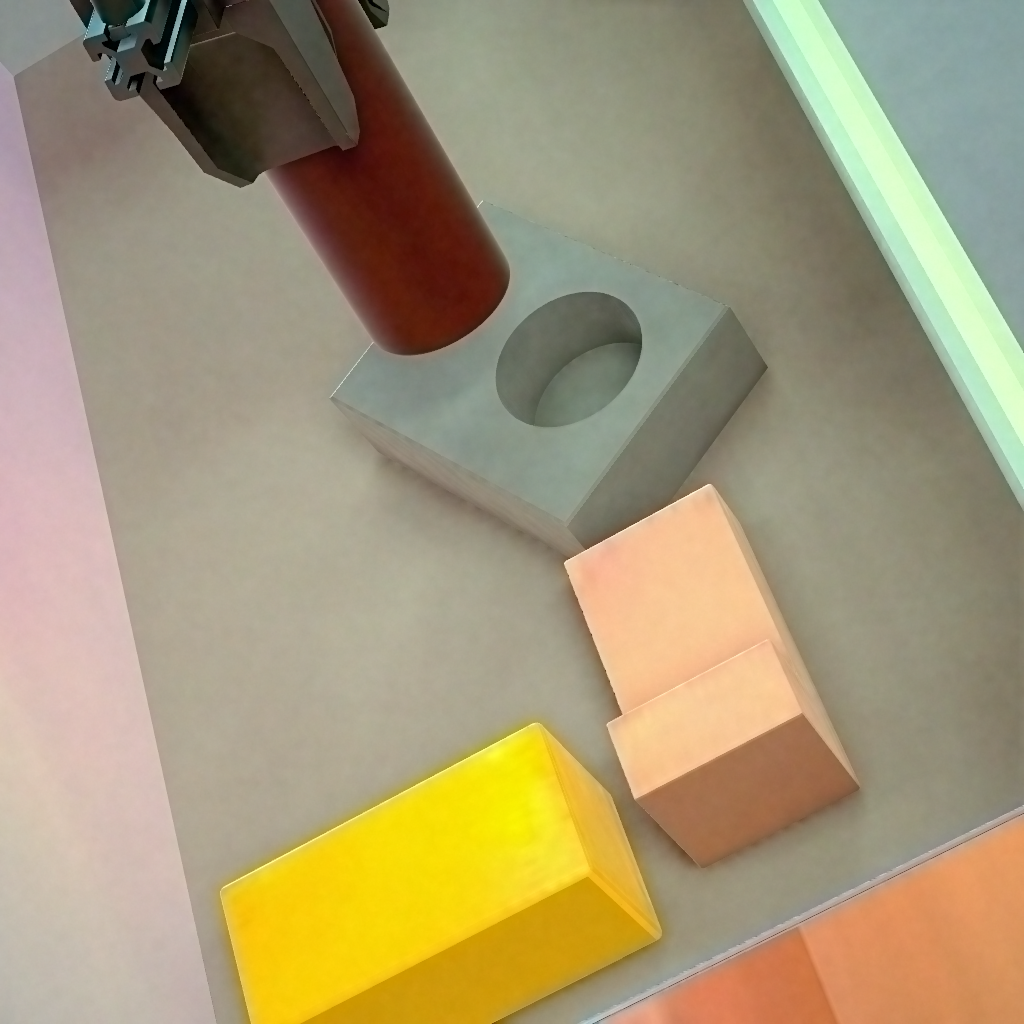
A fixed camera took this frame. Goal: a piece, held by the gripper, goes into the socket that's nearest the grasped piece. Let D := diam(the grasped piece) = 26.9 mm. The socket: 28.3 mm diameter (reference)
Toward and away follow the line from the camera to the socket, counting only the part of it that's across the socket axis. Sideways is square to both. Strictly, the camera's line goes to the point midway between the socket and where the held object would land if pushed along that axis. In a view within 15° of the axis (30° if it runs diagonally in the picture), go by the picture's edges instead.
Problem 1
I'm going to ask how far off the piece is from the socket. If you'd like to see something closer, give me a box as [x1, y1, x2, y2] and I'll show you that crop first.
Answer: [180, 40, 730, 590]
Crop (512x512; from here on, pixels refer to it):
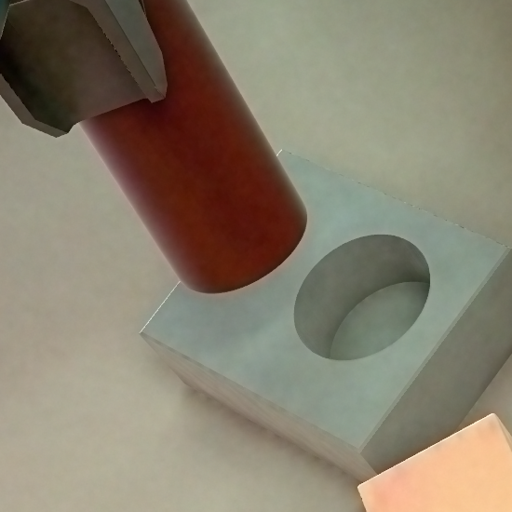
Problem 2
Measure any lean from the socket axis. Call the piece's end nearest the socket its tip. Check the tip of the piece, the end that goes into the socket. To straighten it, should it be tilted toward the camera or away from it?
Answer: Away from it
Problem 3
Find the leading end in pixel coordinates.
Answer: (242, 243)
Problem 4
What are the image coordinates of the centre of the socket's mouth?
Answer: (361, 296)
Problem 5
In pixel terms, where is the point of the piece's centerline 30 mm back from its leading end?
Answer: (167, 120)
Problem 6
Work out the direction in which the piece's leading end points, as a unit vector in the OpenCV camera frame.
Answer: [0.42, 0.66, 0.63]
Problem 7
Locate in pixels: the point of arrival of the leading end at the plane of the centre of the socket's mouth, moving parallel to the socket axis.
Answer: (298, 313)
